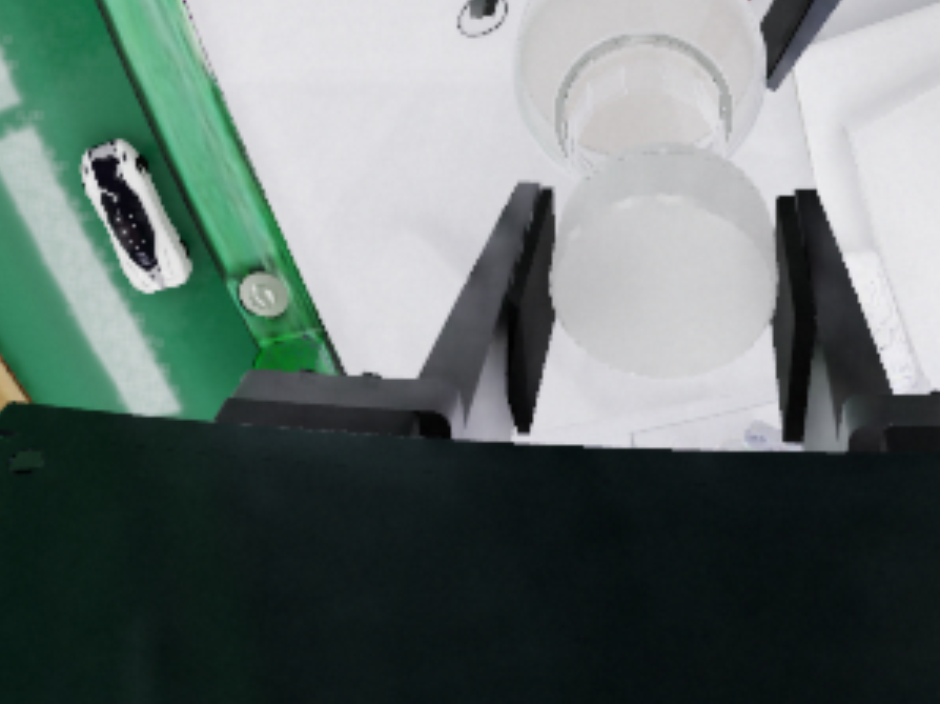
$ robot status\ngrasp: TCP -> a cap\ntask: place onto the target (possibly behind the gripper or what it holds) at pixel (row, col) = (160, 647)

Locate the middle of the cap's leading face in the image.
(666, 235)
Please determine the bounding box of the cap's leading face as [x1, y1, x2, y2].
[560, 140, 772, 319]
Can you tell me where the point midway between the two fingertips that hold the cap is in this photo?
(665, 248)
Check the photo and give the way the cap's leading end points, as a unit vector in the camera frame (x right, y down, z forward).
[0.05, -0.54, 0.84]
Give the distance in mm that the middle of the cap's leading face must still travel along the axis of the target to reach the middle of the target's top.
31 mm
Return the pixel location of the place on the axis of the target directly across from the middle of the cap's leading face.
(654, 235)
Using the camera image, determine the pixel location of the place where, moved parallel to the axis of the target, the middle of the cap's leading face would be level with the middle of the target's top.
(657, 159)
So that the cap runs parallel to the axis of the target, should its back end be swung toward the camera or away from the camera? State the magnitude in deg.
Toward, 2.8 deg
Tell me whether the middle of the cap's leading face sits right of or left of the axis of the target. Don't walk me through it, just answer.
Right
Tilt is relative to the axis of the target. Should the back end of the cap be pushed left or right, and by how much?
Right, 5.0°
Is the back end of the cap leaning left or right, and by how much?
Left, 5.0°
